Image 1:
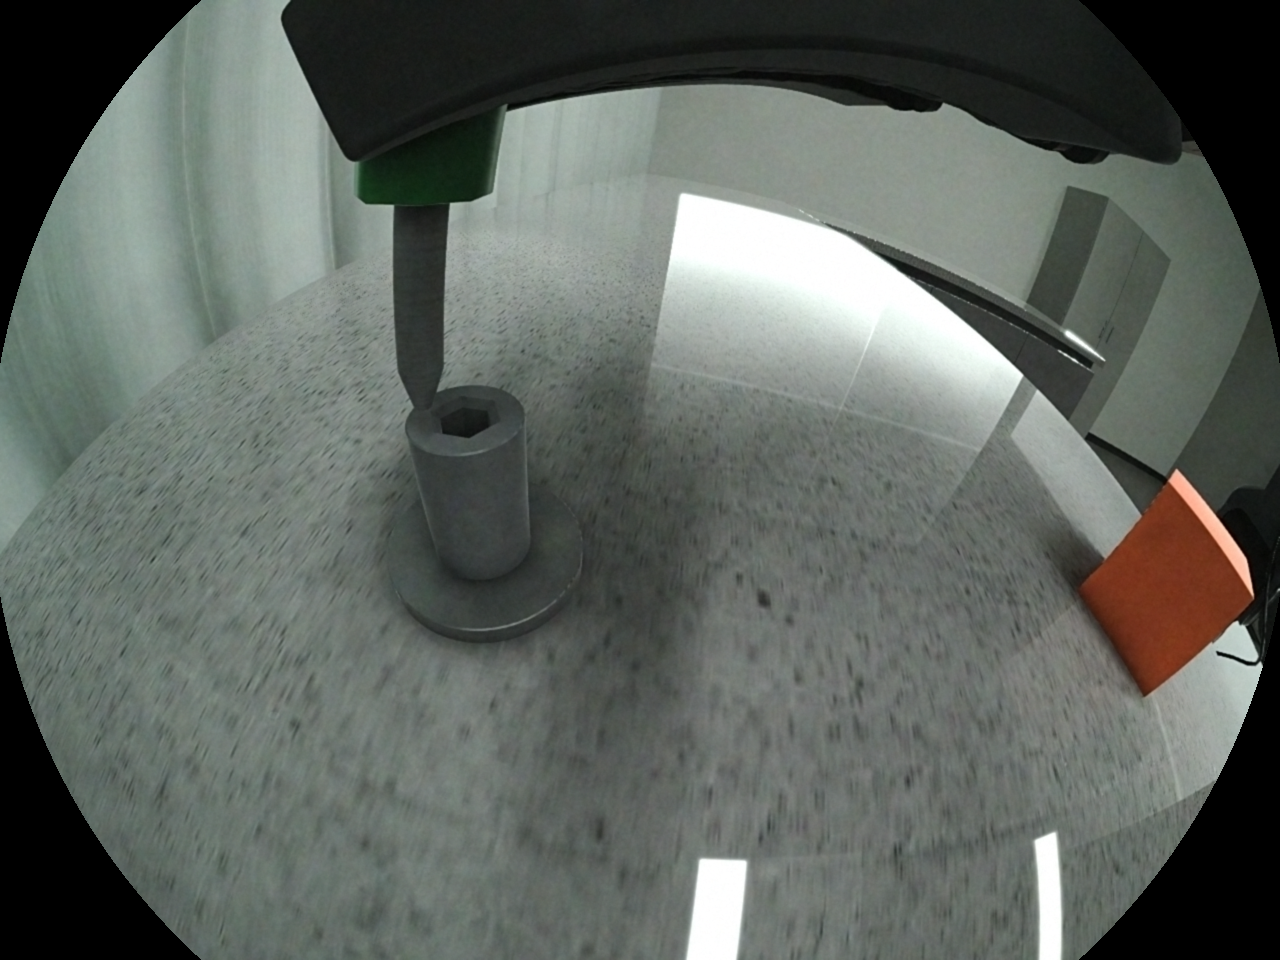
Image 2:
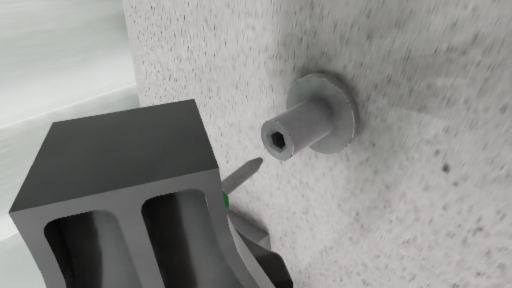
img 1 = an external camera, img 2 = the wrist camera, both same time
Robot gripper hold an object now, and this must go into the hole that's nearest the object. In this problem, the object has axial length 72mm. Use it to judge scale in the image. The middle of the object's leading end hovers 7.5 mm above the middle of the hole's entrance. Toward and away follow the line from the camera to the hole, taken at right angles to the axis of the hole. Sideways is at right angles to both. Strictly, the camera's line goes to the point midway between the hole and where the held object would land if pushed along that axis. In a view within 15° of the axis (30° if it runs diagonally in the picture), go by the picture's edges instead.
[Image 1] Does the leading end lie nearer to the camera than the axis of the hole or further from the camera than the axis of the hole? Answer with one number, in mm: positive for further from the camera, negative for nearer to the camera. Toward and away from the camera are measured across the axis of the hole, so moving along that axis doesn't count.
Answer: -6.8
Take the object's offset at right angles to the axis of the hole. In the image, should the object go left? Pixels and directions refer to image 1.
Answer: No
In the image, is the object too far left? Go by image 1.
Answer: Yes
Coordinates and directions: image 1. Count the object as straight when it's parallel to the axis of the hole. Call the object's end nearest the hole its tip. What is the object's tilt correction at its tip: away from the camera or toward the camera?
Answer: The tip needs 4° toward the camera.
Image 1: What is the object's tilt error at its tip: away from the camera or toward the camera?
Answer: The tip is off by 4° away from the camera.
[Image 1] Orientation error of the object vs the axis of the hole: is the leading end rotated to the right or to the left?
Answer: left
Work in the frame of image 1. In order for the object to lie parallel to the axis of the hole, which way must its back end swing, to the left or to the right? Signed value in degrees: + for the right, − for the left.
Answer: -4
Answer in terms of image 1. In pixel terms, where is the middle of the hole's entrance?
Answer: (464, 415)
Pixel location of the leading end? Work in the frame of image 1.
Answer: (423, 406)
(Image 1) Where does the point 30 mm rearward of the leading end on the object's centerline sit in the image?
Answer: (421, 208)
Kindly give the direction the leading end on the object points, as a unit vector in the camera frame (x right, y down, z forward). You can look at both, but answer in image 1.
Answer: [-0.23, 0.70, 0.67]
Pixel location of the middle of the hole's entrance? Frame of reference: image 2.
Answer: (276, 140)
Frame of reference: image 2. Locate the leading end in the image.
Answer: (261, 159)
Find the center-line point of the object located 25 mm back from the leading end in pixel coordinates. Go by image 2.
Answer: (227, 186)
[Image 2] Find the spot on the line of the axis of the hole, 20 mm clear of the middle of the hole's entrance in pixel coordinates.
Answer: (247, 157)
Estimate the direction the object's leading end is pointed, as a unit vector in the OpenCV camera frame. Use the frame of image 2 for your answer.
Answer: [0.63, -0.46, 0.62]
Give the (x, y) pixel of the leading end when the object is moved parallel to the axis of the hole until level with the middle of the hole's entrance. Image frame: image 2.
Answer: (271, 153)
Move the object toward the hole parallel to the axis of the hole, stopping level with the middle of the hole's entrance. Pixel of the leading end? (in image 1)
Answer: (430, 444)
